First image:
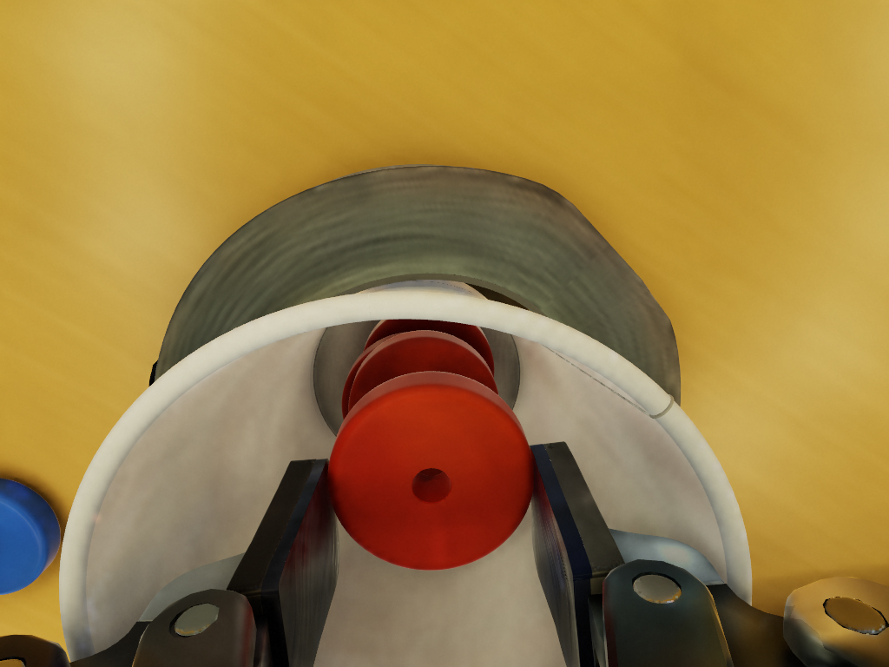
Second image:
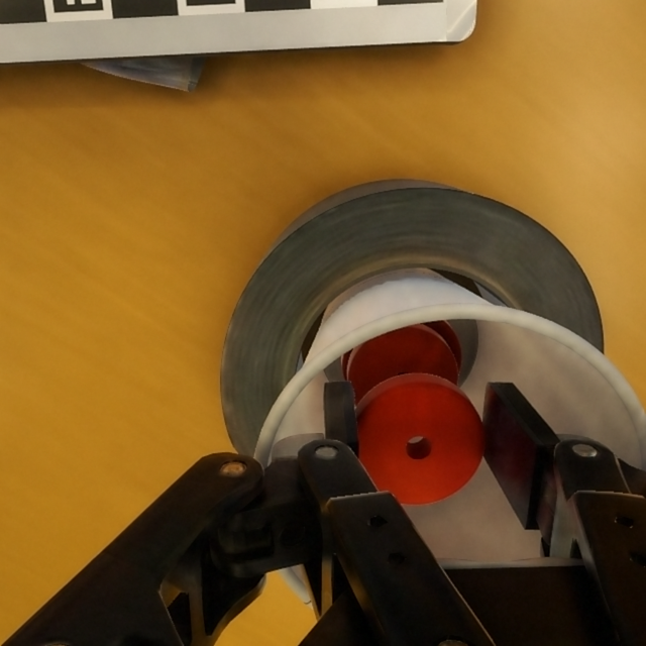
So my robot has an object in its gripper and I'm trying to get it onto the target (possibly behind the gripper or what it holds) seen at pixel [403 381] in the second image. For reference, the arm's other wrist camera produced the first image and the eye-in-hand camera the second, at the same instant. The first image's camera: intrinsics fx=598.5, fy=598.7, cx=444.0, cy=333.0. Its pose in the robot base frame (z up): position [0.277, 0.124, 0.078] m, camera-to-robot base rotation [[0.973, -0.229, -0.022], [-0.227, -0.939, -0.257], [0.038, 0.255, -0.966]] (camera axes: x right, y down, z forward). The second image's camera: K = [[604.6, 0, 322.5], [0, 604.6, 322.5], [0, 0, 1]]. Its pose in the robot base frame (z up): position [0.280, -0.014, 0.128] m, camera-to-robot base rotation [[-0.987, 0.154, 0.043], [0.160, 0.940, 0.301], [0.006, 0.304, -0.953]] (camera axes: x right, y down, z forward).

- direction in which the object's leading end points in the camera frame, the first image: [-0.03, -0.28, 0.96]
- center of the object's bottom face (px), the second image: [412, 431]
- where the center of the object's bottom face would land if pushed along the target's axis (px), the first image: [429, 402]
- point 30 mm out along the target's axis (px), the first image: [425, 472]
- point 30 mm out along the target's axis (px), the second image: [417, 423]
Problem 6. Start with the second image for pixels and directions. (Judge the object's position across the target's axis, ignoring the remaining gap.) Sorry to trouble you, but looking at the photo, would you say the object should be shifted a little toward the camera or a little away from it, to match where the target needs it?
toward
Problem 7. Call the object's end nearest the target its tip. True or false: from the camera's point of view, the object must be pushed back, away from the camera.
False
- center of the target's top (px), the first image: [424, 412]
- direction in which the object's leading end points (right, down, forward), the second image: [-0.02, -0.28, 0.96]
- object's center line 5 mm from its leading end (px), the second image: [415, 439]
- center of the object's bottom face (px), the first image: [431, 459]
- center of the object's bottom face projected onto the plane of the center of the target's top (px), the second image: [399, 388]
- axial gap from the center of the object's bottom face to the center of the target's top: 29.9 mm
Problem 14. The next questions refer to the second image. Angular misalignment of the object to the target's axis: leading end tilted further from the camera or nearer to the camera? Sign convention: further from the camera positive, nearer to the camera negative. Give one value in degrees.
1
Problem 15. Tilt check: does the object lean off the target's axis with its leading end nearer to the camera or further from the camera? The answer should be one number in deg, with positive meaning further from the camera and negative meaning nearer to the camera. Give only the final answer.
1
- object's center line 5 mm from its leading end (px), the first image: [431, 472]
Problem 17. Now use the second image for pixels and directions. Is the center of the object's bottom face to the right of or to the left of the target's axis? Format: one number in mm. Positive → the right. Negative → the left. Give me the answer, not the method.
-2.1
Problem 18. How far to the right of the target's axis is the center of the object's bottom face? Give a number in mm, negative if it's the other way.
-2.1
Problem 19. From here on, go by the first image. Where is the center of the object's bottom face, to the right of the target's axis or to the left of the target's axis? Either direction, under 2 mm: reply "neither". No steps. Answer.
neither
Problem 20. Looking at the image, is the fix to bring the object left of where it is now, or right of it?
The fix is to bring it left.
